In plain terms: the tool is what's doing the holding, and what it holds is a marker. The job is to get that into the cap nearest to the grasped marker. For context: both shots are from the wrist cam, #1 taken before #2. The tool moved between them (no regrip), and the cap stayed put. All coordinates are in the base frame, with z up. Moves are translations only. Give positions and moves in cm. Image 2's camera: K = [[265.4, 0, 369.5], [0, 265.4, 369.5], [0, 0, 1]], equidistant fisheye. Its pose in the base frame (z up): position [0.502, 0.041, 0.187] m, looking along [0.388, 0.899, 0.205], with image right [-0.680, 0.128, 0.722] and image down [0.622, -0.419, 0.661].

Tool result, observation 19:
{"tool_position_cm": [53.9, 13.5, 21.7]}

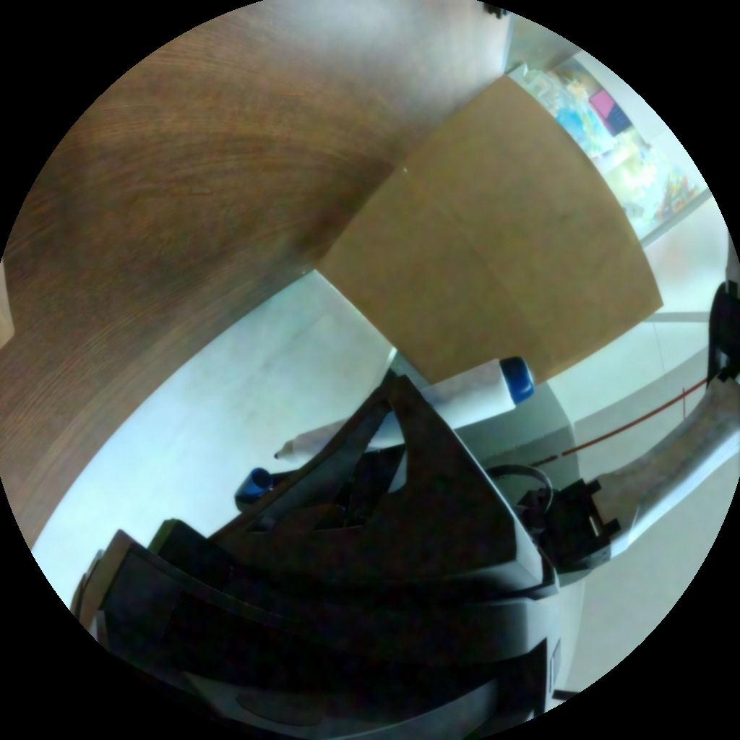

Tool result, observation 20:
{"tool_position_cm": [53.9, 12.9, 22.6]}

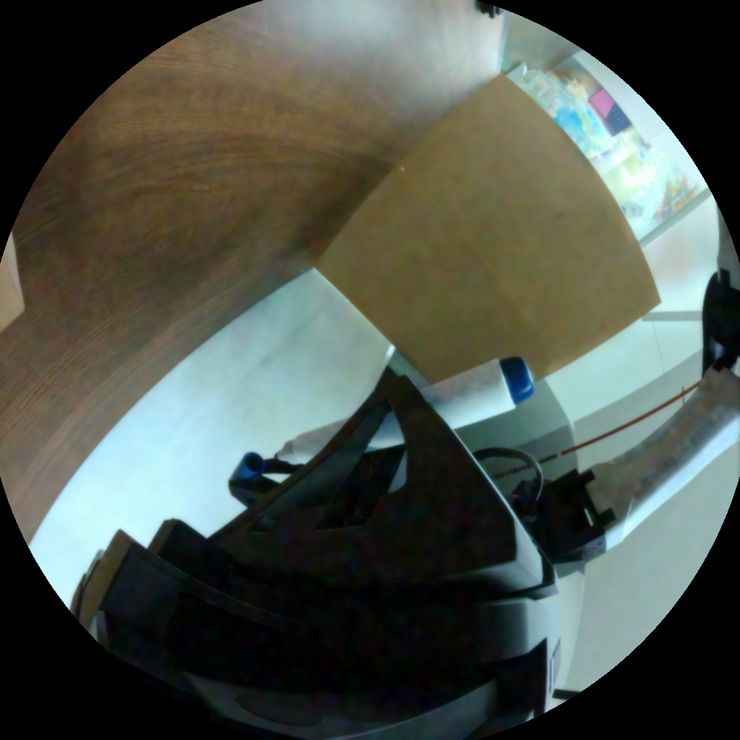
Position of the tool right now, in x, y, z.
[53.9, 12.9, 22.6]
